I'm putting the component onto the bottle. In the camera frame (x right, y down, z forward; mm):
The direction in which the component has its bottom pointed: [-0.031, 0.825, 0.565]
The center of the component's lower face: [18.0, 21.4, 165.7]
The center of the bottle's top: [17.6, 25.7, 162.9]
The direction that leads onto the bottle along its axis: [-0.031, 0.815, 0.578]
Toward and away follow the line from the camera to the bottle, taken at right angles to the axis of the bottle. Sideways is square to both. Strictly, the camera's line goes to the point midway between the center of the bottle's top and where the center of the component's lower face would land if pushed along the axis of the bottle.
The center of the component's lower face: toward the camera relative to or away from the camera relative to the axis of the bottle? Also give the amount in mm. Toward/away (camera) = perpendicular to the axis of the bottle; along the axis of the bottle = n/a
5 mm away
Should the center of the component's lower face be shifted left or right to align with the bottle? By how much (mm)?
1 mm right
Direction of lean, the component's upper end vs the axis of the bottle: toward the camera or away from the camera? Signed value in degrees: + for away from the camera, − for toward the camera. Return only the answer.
1.0
